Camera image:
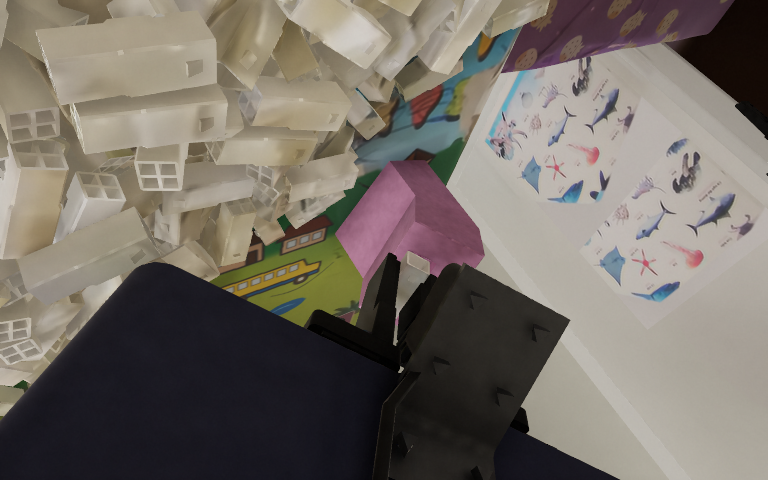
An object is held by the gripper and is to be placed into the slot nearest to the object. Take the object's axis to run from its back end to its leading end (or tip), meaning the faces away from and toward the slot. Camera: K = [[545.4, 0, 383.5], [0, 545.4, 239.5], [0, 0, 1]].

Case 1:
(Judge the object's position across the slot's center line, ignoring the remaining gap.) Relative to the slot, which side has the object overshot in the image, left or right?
Left
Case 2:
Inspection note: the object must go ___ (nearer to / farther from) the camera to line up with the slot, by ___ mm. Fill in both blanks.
Farther from, 14 mm
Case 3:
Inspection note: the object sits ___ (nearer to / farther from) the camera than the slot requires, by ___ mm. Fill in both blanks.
Nearer to, 14 mm
